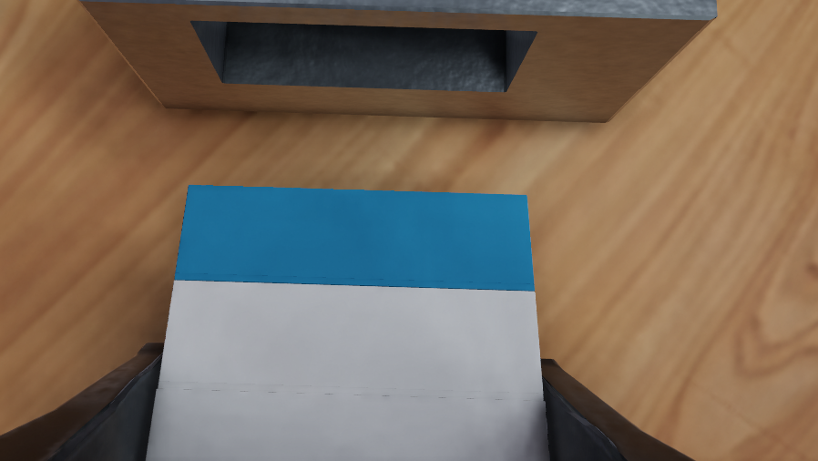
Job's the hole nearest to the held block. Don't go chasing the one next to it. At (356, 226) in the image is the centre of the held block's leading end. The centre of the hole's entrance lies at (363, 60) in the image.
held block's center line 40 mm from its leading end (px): (350, 425)
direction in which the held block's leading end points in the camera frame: [0.03, -0.89, 0.46]
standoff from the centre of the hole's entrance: 34.6 mm
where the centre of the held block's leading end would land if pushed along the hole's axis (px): (363, 67)
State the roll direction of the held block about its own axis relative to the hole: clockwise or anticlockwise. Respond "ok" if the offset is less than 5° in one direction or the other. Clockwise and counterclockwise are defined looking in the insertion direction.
ok
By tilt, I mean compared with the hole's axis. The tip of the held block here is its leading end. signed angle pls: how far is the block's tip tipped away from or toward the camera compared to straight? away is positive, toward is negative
+16°
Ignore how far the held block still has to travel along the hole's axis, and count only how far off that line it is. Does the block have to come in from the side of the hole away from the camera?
Yes
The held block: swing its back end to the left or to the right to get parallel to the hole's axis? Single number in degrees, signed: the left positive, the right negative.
0
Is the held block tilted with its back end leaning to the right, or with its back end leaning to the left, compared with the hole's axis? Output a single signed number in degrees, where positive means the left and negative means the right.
0
